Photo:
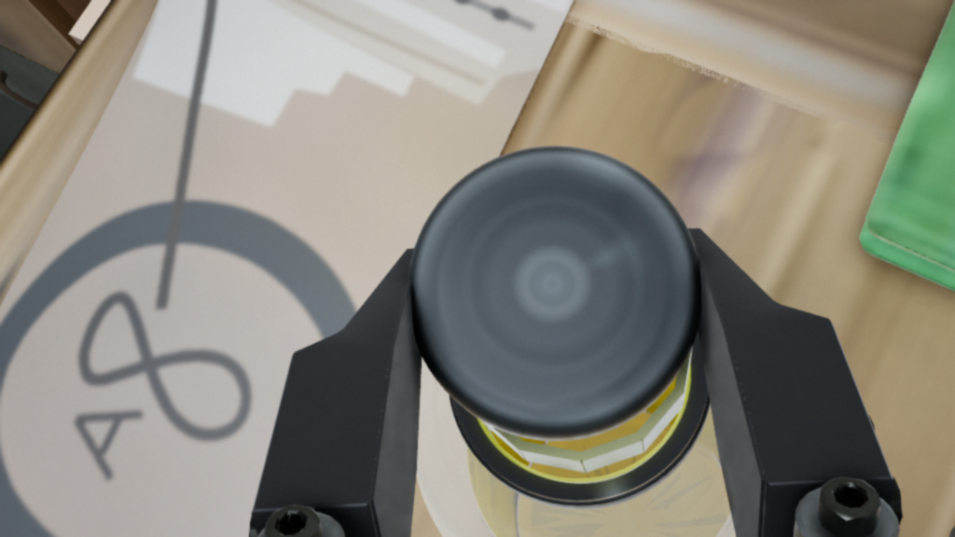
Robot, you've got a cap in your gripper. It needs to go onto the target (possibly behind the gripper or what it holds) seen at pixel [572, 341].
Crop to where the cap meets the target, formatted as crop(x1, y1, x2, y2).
crop(290, 70, 740, 520)
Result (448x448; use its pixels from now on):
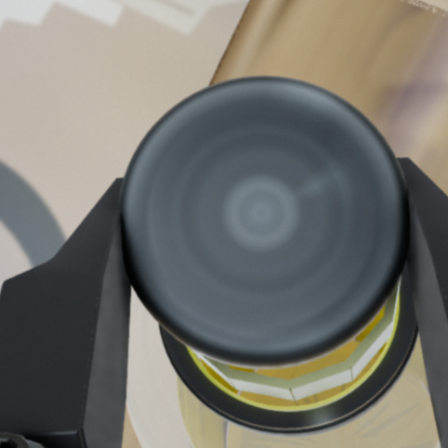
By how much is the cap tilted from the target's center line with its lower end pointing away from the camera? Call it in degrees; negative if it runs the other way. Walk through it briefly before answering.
Lower end at x=263, y=227
10 mm back along its center line: x=261, y=216
If it were straight, that would be at x=256, y=205
The difference has a component of 12.3 px closer to the camera
At about 6.88 px/mm, that's 12.3 / 6.88 = 1.8 mm
Its upper end leans asin(1.8 / 10) = 10° that way, so its lower end points farther from the camera
Answer: 10
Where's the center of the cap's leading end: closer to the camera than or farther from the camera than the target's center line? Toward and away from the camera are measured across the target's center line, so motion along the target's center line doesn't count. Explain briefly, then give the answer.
Lower end at x=263, y=227, target at x=281, y=270
Gap along the axis ≈ 5.3 mm
Pushed straight on, it lands at x=267, y=238
Its miss has a component of 35.1 px farther from the camera
Scale that way ≈ 6.41 px/mm
Offset = 35.1 / 6.41 = 5.5 mm
Answer: Farther
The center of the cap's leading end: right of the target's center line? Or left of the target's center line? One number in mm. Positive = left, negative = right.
0.7
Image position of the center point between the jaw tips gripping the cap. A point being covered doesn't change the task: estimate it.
x=262, y=179
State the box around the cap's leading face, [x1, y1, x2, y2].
[124, 91, 406, 369]
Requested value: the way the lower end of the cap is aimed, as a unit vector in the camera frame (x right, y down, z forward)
[0.09, 0.17, 0.98]
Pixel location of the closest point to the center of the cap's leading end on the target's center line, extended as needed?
x=278, y=260
